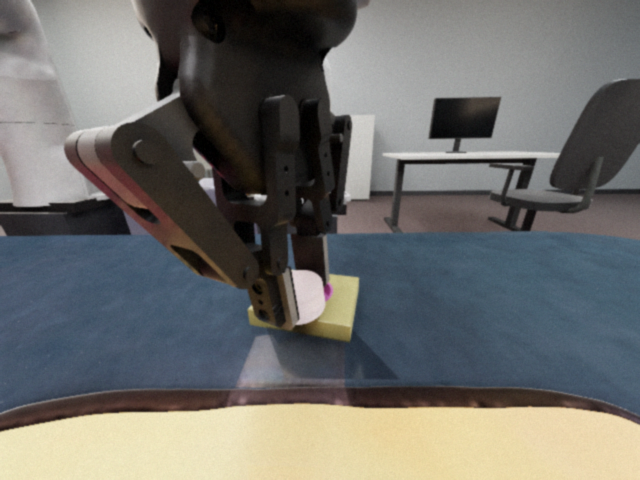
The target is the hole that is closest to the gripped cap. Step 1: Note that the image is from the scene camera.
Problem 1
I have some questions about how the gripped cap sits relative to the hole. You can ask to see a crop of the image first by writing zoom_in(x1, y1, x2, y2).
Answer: zoom_in(230, 230, 390, 390)
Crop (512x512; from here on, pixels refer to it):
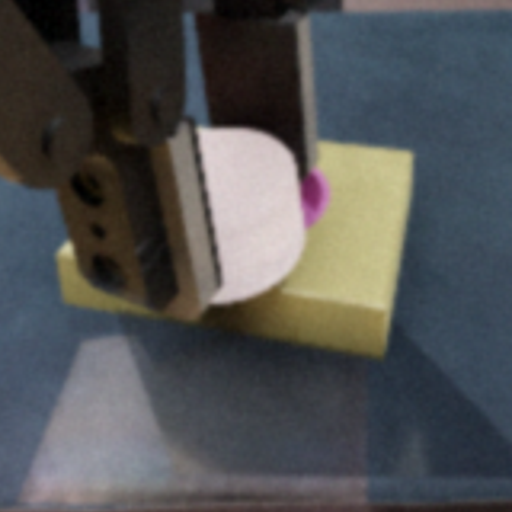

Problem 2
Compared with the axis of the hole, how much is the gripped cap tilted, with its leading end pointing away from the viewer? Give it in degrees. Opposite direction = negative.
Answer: 3

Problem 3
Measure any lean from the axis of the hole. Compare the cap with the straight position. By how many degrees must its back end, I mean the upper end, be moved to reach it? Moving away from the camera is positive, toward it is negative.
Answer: +3°

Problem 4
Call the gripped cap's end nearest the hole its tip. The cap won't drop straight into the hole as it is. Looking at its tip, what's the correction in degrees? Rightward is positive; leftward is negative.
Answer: -5°

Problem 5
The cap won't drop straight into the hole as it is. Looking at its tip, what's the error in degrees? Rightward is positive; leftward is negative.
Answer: +5°

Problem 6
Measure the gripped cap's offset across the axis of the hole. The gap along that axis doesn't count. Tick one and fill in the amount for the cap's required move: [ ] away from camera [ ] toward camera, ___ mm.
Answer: Away from camera, 21.0 mm

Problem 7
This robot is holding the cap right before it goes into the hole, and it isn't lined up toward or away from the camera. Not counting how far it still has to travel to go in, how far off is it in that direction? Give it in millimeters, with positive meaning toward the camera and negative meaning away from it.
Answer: +21.0 mm

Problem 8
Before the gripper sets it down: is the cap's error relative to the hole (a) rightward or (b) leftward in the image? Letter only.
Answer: b
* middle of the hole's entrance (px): (245, 192)
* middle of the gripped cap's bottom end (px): (224, 242)
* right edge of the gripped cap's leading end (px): (304, 230)
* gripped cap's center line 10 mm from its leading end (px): (217, 201)
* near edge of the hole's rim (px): (249, 241)
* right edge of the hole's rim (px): (321, 187)
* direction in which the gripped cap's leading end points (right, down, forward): [0.10, 0.89, 0.44]
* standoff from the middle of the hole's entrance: 3.1 mm
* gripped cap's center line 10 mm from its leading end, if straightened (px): (221, 199)
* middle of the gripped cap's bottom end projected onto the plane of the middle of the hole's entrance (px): (224, 255)
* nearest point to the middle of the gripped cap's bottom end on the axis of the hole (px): (245, 180)
